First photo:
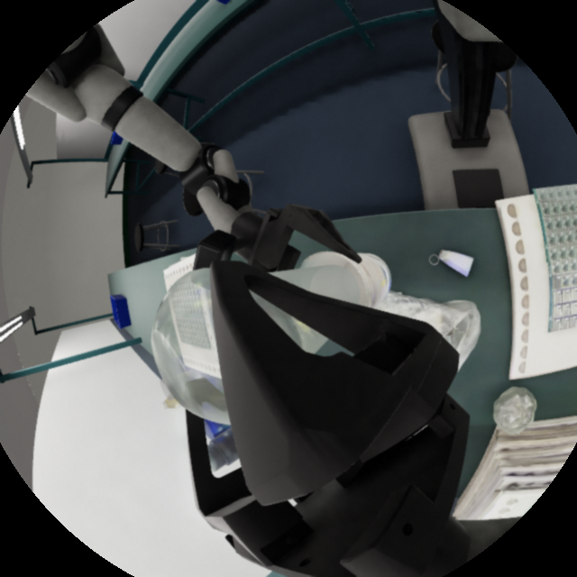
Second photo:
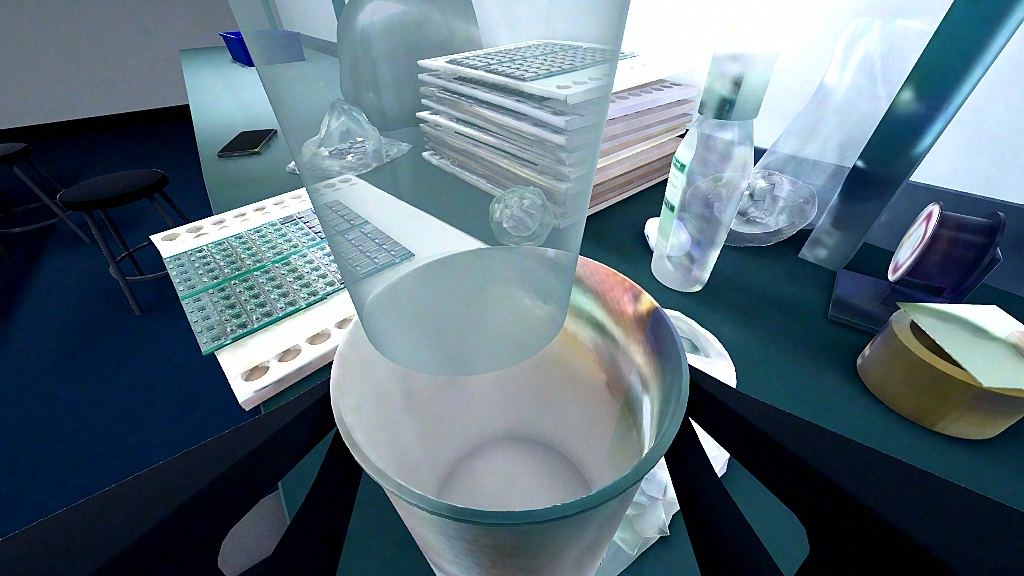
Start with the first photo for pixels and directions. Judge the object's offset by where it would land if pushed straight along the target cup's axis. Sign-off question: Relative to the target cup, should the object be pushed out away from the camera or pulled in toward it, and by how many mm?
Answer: Out away from the camera, 13 mm

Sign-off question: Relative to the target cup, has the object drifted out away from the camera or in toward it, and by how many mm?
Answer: In toward the camera, 13 mm

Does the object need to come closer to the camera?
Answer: No.

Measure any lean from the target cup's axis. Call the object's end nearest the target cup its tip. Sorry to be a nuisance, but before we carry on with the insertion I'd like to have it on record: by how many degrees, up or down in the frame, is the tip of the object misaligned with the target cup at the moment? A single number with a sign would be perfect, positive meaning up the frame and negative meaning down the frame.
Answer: +3°

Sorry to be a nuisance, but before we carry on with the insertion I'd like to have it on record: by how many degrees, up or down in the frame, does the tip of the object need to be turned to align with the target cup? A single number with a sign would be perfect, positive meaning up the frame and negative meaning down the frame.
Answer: -3°

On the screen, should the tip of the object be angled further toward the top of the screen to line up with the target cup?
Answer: No
